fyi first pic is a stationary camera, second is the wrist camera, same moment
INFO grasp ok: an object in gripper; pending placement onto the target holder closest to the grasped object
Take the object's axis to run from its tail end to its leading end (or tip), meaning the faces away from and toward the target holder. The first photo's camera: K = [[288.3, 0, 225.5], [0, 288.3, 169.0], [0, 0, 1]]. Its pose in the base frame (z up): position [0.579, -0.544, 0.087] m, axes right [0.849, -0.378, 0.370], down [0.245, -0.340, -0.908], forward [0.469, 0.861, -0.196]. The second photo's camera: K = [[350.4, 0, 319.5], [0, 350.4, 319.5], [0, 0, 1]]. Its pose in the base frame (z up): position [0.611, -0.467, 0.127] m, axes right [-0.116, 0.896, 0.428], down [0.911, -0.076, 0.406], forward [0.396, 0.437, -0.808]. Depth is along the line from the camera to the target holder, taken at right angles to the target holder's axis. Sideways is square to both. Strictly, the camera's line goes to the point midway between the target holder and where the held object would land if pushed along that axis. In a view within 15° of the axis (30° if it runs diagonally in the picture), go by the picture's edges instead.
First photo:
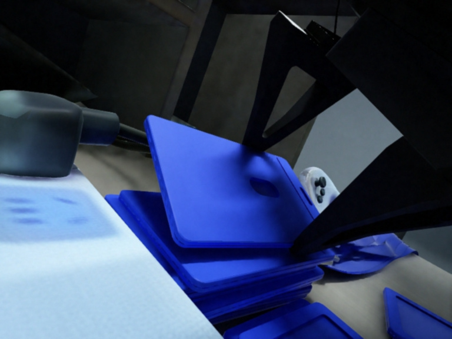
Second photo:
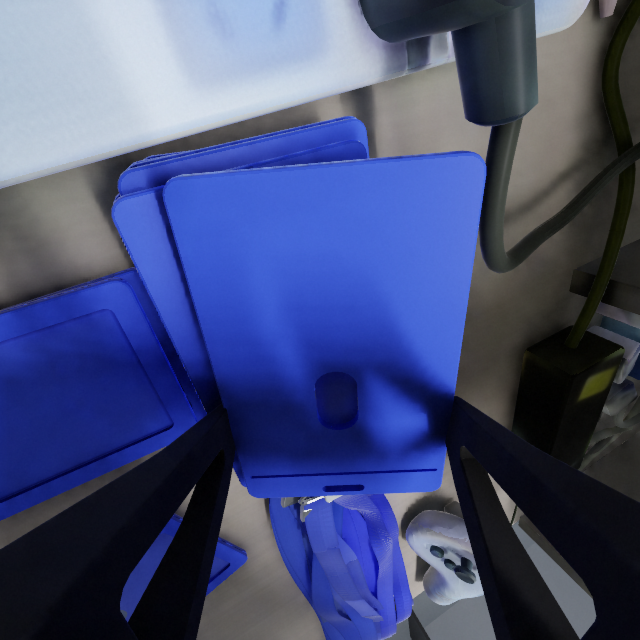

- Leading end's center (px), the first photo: (247, 190)
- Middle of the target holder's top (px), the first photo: (239, 225)
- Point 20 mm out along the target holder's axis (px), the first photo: (254, 191)
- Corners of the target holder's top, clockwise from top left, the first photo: (116, 188), (256, 199), (339, 254), (199, 285)
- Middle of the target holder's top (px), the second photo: (295, 342)
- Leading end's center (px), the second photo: (334, 366)
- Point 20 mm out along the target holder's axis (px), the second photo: (321, 374)
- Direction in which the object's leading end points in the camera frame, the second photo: [0.01, -0.50, 0.87]
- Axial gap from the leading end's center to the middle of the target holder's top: 18.5 mm
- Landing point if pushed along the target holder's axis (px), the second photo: (309, 338)
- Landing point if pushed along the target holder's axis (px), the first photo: (234, 220)
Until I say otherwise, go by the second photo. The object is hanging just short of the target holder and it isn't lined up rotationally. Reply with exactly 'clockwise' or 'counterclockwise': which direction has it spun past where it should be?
clockwise
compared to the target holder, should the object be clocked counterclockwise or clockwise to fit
counterclockwise
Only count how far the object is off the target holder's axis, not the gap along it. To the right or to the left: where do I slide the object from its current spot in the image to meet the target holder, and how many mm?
To the left, 4.4 mm
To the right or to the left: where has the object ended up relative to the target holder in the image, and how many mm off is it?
To the right, 4.4 mm
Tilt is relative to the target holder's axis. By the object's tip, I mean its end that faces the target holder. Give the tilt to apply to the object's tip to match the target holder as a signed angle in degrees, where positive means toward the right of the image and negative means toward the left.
-23°
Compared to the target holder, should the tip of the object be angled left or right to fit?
Left.
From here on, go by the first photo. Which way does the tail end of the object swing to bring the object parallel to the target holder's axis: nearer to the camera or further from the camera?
Further
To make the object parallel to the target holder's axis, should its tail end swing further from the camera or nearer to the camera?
Further
